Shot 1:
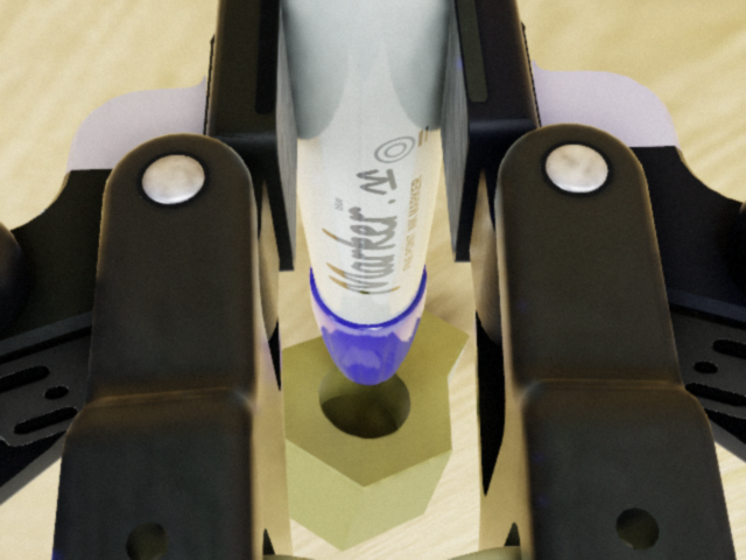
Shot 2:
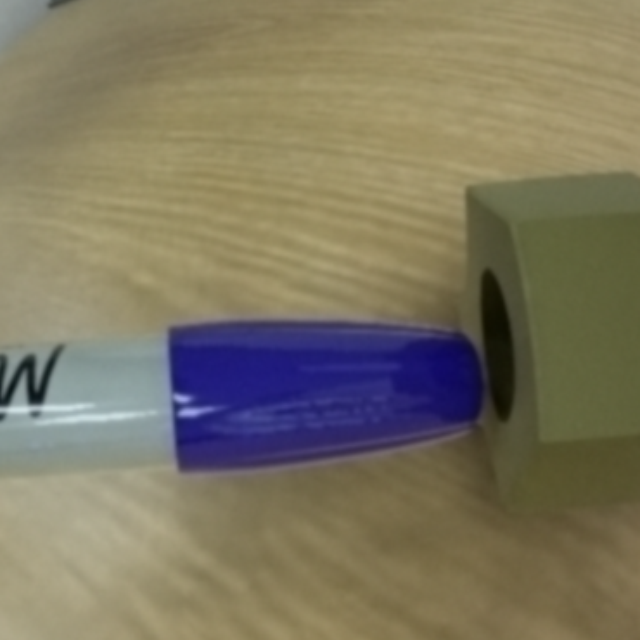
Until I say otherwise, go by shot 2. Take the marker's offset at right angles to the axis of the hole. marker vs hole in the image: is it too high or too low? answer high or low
low

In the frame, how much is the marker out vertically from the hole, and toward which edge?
5 mm, toward the bottom edge

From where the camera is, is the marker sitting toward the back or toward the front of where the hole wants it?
back

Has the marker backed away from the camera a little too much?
Yes

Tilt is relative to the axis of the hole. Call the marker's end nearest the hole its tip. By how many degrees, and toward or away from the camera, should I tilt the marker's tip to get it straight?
21 degrees, toward the camera.

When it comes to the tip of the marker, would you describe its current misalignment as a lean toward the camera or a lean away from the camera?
Away

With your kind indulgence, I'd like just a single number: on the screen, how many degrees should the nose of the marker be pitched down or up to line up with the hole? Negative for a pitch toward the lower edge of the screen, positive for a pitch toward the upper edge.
+2°
